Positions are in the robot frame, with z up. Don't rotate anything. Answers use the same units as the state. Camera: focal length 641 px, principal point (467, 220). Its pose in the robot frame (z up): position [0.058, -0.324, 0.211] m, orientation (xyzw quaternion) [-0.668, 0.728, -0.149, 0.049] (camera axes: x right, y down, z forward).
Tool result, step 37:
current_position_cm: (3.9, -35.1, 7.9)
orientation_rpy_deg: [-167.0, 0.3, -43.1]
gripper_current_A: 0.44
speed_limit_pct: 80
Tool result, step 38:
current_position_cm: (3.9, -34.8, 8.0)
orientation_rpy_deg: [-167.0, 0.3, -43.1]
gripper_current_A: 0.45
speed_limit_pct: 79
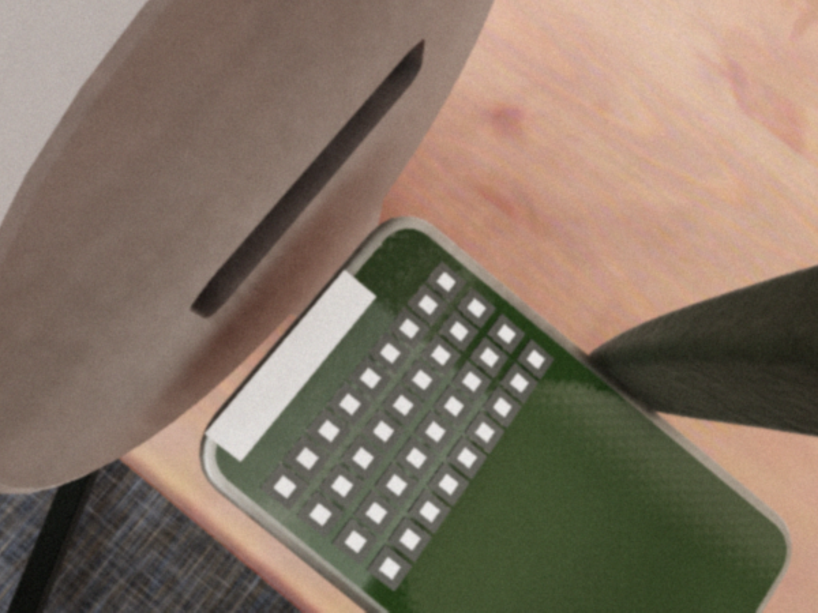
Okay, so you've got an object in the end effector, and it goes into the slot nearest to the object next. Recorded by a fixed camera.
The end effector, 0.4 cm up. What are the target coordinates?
(3.9, -34.8, 8.4)
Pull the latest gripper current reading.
0.45 A
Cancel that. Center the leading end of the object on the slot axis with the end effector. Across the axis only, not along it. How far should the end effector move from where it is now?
(1.6, -1.4, 1.2)
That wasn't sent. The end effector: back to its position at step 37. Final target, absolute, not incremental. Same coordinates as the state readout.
(3.9, -35.1, 7.9)
